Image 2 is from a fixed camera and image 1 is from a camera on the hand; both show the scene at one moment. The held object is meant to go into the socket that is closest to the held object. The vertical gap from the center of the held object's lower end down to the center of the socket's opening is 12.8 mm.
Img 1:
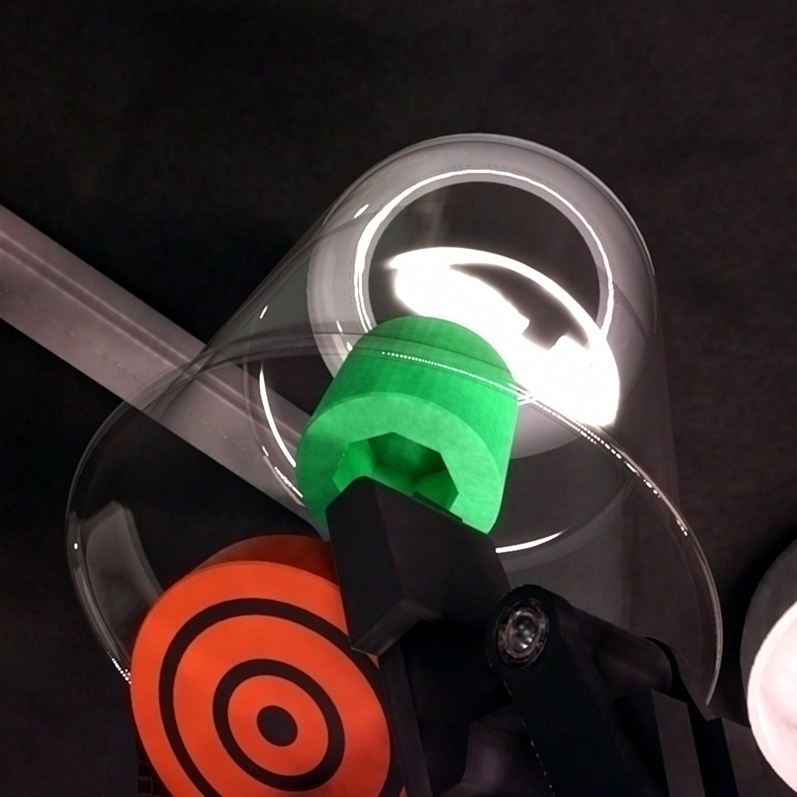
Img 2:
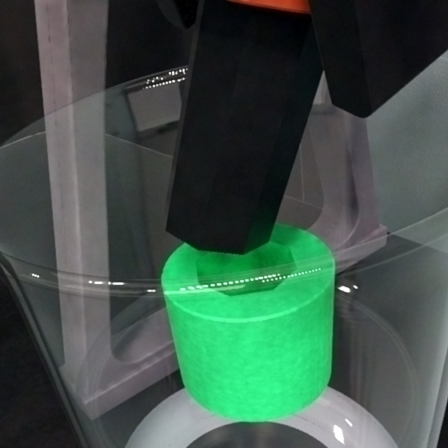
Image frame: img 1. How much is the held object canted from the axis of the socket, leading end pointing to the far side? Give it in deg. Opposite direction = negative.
+15

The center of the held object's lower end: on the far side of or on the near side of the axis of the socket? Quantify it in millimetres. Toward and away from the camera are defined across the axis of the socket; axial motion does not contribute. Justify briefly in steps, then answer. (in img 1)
Img 1: leading end at (413,553), socket at (395,485)
Img 2: leading end at (214,226), socket at (244,265)
Let g be the gap along the axis, d the offset away from img 1's camera, and s the offset to the right in img 1
s ≈ 6.4 mm
In img 1 it looks 9.2 mm out along the axis: 0.63 g + 0.78 d - 0.03 s = 9.2
In img 2 it looks -5.0 mm across the axis (right is positive): -0.84 d - 0.55 s = -5.0
Solving: g = 12.7 mm, d = 1.8 mm
Answer: Far side, 1.8 mm

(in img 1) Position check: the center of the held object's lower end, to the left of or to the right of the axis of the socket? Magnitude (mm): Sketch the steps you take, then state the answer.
Leading end at (413,553), socket at (395,485)
Gap along the axis ≈ 12.8 mm
Pushed straight in, it lands at (427,505)
Its miss has a component of 37.2 px right
Scale that way ≈ 5.78 px/mm
Offset = 37.2 / 5.78 = 6.4 mm
Answer: Right, 6.4 mm

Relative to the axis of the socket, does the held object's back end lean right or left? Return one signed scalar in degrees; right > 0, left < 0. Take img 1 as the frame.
-11
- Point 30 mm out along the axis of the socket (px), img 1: (349,609)
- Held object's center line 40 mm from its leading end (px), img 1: (308,686)
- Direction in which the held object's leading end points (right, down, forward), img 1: [0.32, -0.22, 0.92]
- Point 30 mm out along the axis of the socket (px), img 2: (231,128)
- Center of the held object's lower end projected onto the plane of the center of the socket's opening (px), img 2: (221,279)
